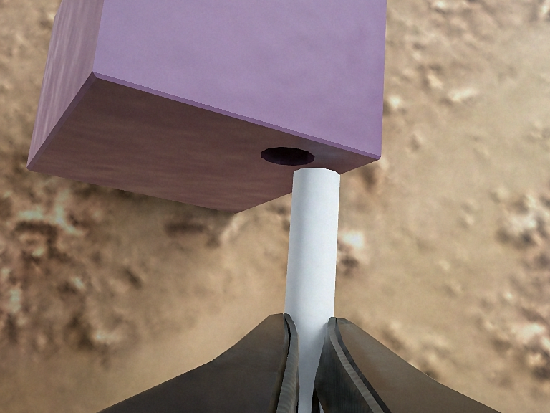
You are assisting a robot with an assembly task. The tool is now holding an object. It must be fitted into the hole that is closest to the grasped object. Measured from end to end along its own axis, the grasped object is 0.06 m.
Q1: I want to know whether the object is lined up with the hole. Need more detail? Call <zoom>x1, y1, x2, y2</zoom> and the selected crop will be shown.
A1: <zoom>180, 120, 410, 350</zoom>
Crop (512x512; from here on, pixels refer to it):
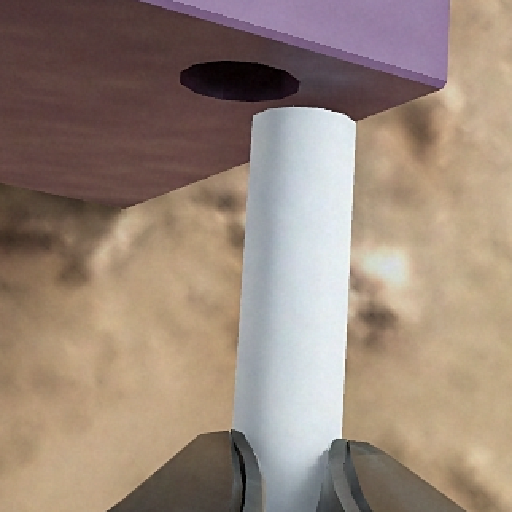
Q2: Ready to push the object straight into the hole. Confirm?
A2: No. Shift the object 5.1 mm left. Then guide it straight in.
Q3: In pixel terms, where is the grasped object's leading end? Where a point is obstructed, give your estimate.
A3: [303, 123]
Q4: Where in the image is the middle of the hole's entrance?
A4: [239, 82]
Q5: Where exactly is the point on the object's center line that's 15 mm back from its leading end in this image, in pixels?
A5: [292, 319]
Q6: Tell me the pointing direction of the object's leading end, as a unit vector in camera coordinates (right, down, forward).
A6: [0.07, -0.97, 0.25]
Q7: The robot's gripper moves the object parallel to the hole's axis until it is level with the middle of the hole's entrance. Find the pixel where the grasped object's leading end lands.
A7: [305, 88]
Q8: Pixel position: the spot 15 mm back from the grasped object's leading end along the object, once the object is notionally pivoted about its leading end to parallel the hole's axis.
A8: [291, 319]
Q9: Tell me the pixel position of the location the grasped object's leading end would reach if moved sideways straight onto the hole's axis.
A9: [236, 117]
